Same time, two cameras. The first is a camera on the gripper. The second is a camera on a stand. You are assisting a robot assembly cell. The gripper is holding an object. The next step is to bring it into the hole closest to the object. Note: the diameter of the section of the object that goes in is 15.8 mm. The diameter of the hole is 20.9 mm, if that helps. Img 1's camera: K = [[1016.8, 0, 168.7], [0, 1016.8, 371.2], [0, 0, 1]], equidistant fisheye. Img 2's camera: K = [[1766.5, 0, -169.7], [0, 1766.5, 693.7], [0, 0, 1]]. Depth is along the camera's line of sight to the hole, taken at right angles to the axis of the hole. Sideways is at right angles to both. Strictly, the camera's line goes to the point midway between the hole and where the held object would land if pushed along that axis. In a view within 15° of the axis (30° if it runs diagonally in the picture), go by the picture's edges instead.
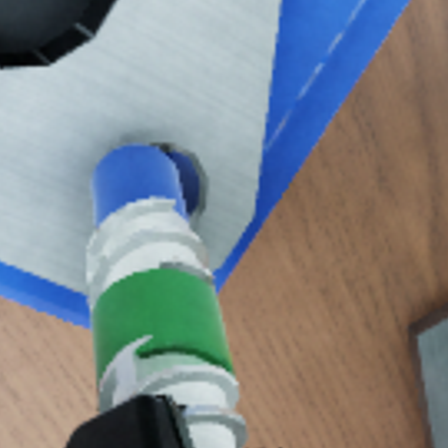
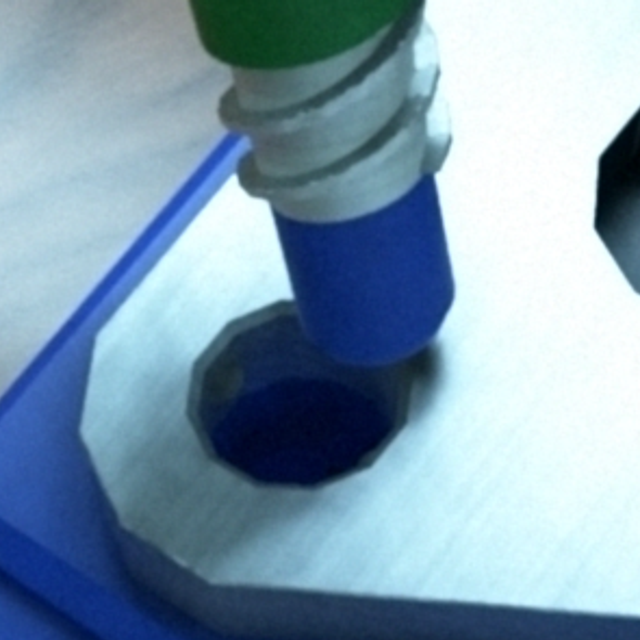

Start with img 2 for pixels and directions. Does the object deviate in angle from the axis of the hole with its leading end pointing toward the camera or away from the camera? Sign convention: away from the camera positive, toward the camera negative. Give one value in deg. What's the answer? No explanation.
-17
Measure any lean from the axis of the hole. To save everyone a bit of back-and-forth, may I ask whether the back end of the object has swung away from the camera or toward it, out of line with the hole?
Away
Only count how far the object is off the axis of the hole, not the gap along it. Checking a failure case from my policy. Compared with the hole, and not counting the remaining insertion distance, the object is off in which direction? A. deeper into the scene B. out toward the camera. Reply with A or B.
A
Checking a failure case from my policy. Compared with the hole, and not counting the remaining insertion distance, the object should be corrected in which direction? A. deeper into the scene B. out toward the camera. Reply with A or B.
B
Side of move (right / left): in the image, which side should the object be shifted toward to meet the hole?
Left
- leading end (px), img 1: (133, 172)
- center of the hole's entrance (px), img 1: (152, 199)
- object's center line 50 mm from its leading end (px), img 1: (163, 368)
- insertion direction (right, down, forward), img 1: [-0.40, -0.53, 0.75]
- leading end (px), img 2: (381, 324)
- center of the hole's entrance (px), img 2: (297, 392)
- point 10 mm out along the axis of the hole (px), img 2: (296, 343)
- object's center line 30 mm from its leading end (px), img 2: (327, 84)
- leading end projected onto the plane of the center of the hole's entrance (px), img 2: (380, 345)
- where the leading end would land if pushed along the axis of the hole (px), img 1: (125, 164)
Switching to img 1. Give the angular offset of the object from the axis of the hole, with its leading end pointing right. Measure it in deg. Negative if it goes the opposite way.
20
